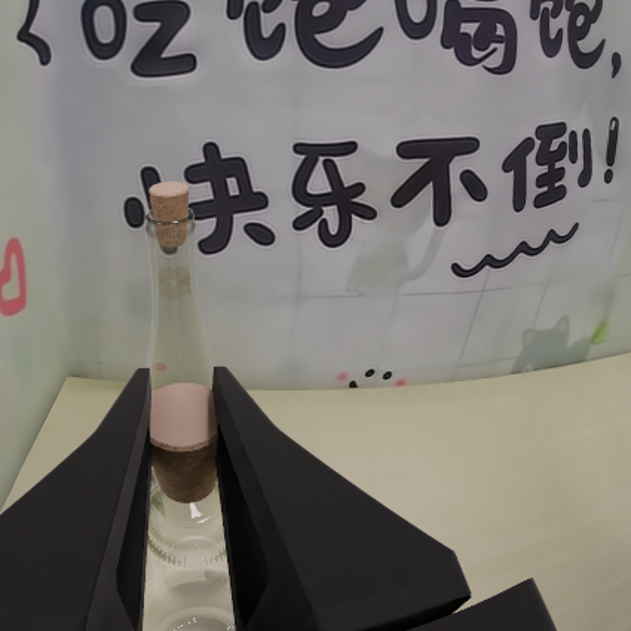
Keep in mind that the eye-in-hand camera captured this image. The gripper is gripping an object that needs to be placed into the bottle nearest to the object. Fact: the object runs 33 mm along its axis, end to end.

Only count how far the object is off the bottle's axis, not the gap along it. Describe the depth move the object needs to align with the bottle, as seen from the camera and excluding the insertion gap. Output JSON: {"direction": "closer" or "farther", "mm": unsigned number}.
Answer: {"direction": "closer", "mm": 8}
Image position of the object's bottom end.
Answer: (187, 481)
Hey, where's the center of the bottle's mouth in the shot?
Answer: (190, 506)
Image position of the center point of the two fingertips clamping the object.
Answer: (181, 384)
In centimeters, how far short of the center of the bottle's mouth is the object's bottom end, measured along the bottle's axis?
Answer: 0.3 cm
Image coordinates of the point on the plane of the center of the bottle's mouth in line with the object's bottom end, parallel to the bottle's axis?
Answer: (188, 485)
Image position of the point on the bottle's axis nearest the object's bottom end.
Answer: (190, 502)
